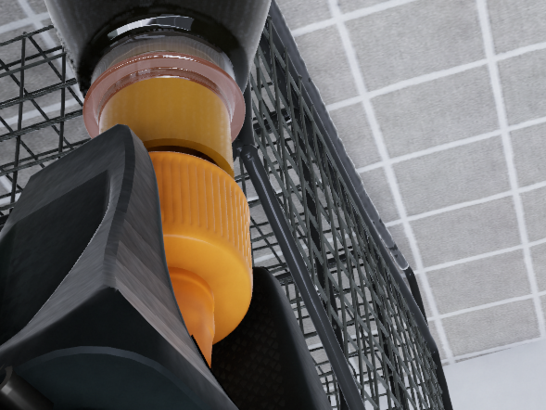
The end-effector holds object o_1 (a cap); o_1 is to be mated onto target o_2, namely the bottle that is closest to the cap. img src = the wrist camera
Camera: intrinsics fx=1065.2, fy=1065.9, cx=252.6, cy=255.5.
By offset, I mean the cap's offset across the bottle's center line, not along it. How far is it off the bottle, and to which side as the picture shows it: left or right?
2 mm to the left
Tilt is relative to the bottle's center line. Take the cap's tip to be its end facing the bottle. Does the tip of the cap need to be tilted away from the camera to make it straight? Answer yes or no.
no
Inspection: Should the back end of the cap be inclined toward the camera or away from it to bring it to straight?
The back end should be inclined 9° away from the camera.
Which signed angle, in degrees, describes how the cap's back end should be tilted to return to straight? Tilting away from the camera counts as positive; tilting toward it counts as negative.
+9°
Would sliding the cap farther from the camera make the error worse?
No
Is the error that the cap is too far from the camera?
No
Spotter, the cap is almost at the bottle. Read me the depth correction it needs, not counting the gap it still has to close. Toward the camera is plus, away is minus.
-2 mm
